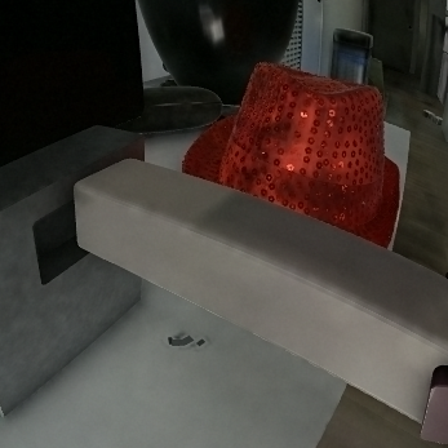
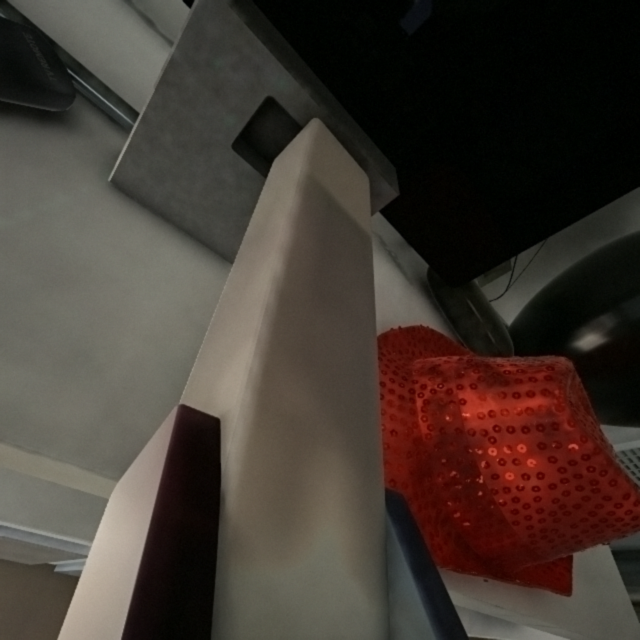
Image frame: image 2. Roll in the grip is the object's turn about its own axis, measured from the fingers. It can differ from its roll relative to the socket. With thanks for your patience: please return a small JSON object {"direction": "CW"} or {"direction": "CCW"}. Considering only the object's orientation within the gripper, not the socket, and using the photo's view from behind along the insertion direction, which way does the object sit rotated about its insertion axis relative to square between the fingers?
{"direction": "CW"}
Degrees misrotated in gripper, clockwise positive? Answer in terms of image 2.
+6°
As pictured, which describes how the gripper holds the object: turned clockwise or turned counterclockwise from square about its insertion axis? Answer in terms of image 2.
It's held turned clockwise from square.
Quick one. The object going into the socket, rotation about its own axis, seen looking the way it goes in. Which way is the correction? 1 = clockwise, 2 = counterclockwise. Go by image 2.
2
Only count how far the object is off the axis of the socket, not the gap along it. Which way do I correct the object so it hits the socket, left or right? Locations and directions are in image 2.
left
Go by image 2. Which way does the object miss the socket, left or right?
right
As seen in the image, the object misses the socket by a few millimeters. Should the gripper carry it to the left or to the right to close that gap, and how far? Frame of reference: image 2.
To the left, 18 mm
